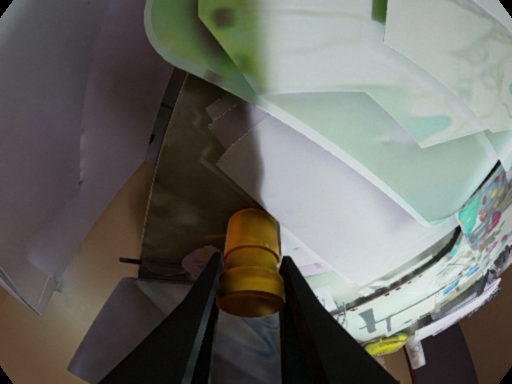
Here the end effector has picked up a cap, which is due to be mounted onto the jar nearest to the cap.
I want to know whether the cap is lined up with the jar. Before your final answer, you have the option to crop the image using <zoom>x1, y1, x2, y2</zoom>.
<zoom>210, 230, 310, 330</zoom>
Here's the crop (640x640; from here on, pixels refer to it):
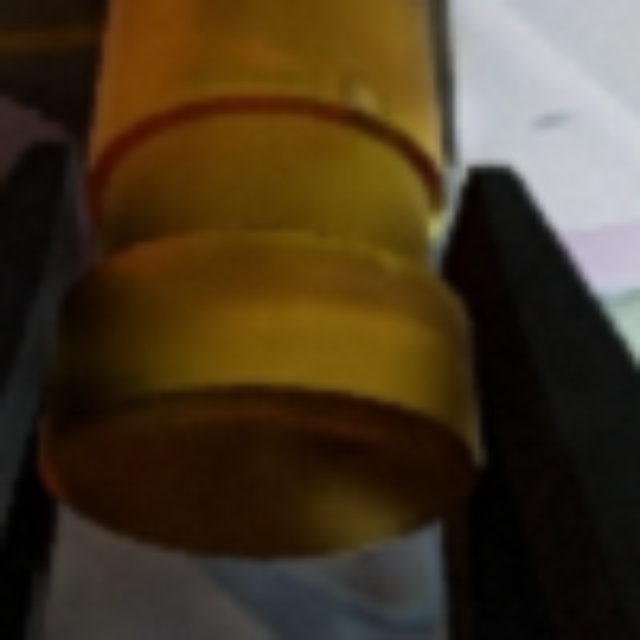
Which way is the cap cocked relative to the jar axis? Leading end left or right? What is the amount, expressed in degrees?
0 degrees
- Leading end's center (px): x=261, y=344
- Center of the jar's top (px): x=263, y=322
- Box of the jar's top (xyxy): [92, 227, 435, 399]
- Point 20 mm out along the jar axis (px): x=259, y=581
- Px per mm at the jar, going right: 14.1
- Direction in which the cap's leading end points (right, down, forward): [0.00, -0.58, 0.82]
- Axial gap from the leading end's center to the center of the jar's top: 3.1 mm
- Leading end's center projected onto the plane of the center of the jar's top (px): x=262, y=307
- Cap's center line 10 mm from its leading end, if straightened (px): x=259, y=473
